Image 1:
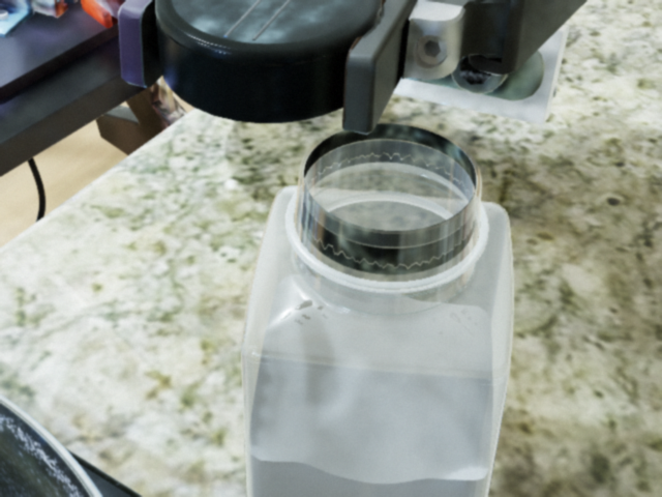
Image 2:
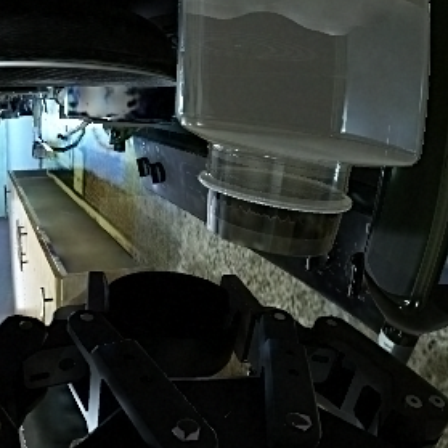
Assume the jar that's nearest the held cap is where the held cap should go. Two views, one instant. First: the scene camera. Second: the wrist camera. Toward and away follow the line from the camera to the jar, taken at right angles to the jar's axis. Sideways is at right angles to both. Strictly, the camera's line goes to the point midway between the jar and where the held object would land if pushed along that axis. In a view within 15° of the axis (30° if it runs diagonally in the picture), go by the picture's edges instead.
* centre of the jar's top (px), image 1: (390, 174)
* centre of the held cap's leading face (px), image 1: (270, 62)
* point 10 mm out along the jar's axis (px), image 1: (392, 144)
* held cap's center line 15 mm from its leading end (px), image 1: (268, 9)
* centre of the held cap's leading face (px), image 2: (172, 299)
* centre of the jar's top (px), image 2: (268, 230)
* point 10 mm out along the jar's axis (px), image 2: (263, 256)
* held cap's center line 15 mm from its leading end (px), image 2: (167, 332)
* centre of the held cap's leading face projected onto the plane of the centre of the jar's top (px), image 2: (182, 222)
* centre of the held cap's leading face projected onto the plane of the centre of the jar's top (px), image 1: (271, 159)
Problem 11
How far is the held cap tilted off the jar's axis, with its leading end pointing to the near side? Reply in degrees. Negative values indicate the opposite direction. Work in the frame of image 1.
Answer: 0.9
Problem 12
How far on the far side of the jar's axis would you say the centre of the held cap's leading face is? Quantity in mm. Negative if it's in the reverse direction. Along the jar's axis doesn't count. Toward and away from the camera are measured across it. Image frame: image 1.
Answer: 5.1
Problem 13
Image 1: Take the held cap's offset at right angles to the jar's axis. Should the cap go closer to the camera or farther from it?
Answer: Closer
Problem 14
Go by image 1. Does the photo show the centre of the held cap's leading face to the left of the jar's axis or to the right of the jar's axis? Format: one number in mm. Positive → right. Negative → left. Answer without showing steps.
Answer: -31.8
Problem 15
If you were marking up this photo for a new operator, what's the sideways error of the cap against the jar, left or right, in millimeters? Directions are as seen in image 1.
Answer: Left, 31.8 mm
